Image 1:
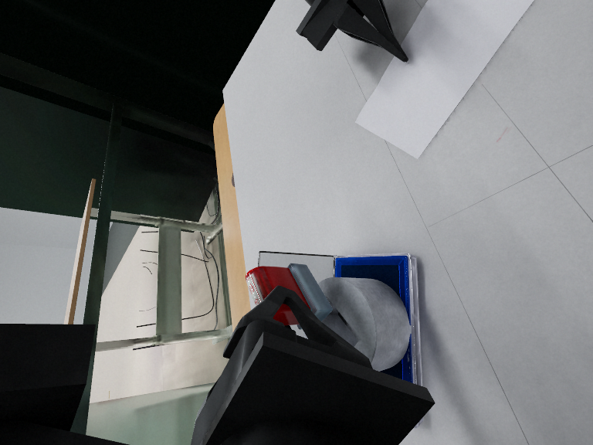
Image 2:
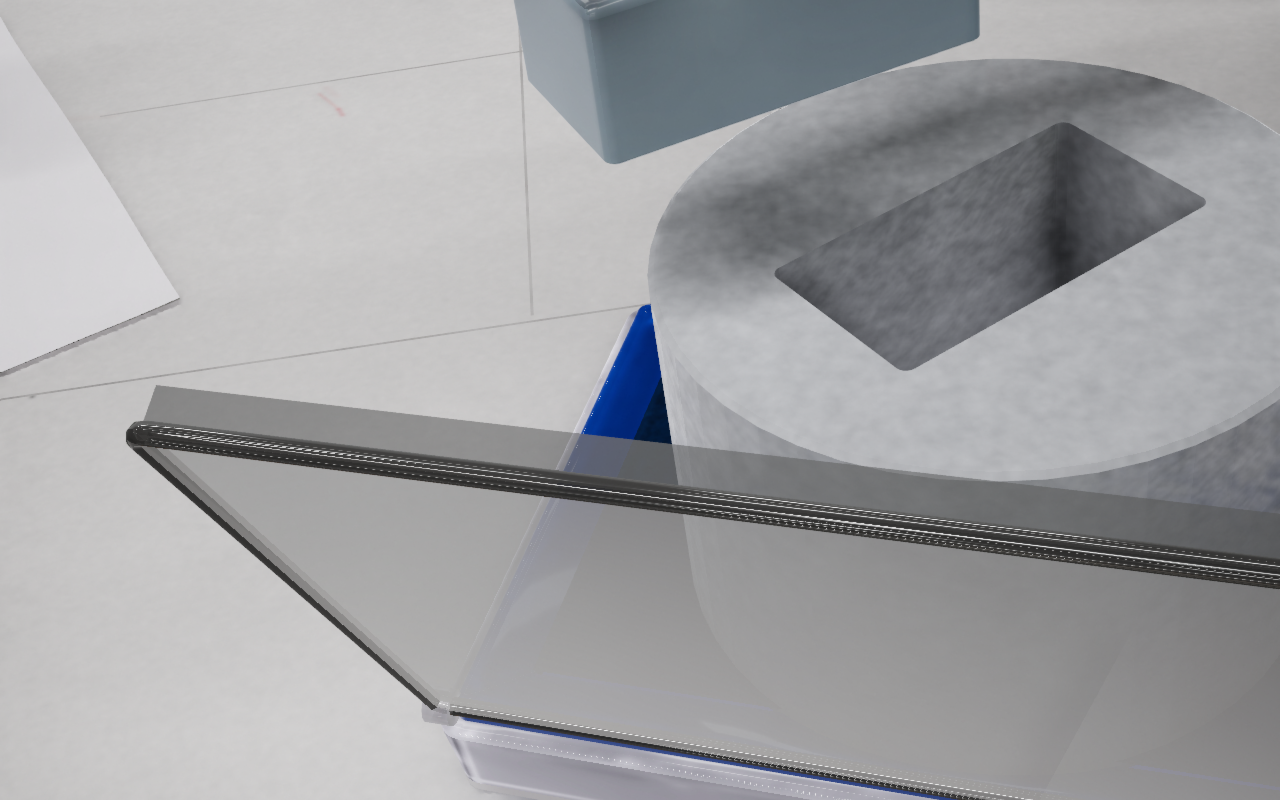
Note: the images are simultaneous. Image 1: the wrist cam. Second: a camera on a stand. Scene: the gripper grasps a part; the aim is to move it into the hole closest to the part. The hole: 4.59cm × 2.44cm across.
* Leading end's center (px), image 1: [310, 294]
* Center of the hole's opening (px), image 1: [334, 326]
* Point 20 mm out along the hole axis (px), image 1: [317, 328]
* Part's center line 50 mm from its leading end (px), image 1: [259, 294]
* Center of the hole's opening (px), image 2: [990, 237]
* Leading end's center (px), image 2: [751, 59]
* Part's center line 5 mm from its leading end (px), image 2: [747, 17]
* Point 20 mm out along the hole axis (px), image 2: [989, 89]
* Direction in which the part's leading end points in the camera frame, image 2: [0.12, 0.78, 0.61]
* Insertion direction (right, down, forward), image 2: [0.12, 0.75, 0.65]
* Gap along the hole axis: 25 mm
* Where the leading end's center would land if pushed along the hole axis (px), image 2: [769, 240]
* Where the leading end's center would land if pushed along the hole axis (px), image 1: [331, 294]
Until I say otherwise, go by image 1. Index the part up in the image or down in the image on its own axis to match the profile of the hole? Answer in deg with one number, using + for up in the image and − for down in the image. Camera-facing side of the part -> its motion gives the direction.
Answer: 8
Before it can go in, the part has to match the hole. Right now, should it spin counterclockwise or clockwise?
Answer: counterclockwise
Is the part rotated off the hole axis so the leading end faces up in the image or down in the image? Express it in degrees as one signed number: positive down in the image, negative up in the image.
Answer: 0
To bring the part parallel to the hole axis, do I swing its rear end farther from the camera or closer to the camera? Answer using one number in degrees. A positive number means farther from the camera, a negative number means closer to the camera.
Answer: 3
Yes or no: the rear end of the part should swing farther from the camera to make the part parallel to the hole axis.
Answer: Yes
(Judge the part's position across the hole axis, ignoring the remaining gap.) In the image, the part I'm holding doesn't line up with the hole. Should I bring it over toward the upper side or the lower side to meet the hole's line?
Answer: lower
